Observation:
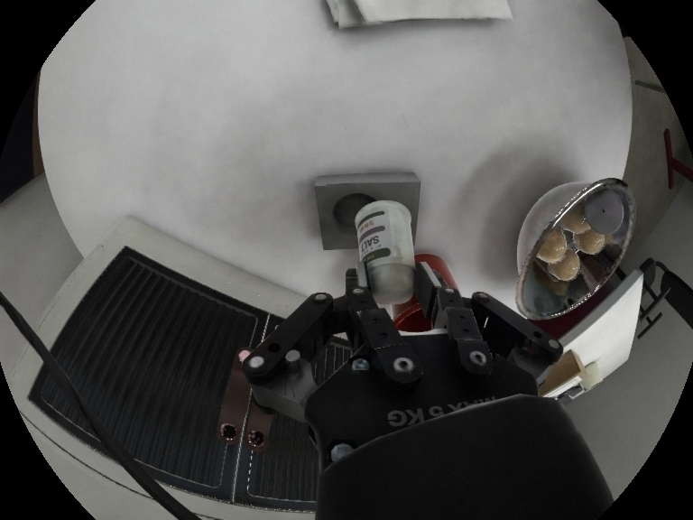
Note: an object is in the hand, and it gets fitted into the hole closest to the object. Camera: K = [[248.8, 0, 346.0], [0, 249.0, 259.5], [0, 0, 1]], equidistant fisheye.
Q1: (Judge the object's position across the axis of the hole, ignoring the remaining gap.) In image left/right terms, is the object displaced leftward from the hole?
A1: No
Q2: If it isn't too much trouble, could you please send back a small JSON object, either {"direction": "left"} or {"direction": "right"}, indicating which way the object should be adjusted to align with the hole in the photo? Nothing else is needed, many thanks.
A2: {"direction": "left"}
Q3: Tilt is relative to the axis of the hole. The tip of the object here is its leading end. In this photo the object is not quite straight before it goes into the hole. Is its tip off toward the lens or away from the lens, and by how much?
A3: Toward the lens, 20.1°
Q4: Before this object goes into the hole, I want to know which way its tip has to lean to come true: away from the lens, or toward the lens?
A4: Away from the lens
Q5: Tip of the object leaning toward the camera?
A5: Yes
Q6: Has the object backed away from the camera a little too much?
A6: No
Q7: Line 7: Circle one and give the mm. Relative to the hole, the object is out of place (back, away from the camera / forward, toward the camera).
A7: Forward, toward the camera, 6.3 mm
